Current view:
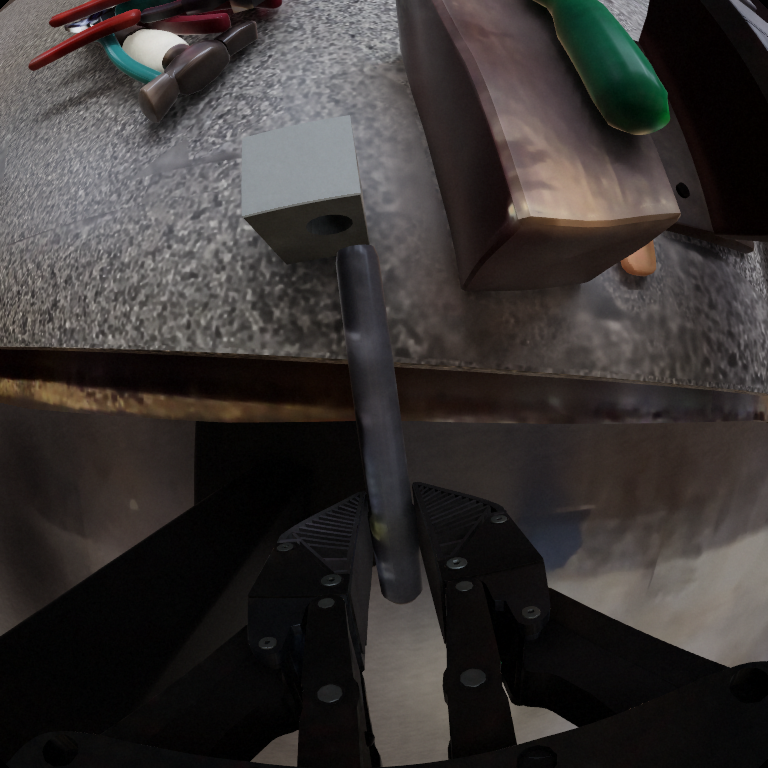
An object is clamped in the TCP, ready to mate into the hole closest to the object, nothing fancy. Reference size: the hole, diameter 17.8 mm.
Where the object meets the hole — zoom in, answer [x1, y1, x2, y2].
[190, 170, 440, 420]
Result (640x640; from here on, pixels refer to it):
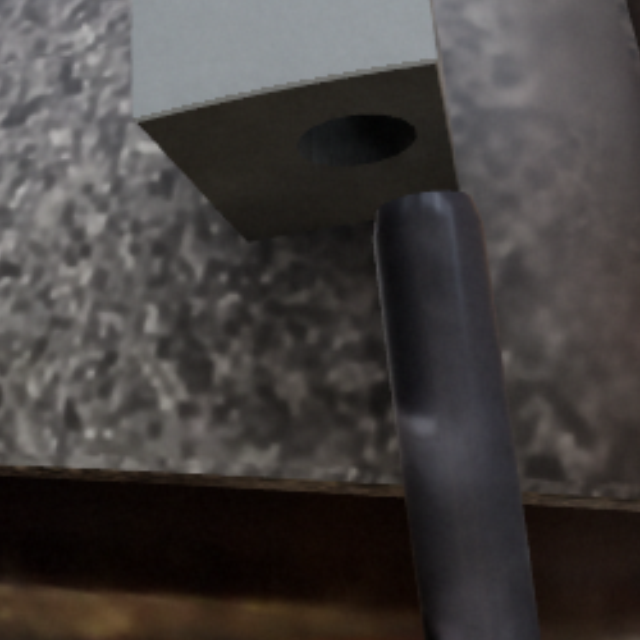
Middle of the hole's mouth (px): (356, 141)
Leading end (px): (424, 205)
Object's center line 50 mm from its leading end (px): (470, 550)
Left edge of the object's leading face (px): (373, 211)
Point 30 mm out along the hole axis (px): (378, 334)
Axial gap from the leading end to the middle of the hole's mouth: 11.9 mm
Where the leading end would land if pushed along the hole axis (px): (415, 131)

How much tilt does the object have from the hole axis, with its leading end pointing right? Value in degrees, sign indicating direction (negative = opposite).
0

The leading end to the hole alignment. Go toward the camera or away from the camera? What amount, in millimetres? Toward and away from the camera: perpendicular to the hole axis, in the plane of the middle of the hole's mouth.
Away, 0.7 mm

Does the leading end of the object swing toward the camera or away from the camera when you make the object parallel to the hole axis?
Away

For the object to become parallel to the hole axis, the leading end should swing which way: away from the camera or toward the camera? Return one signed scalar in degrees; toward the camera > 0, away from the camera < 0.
-4
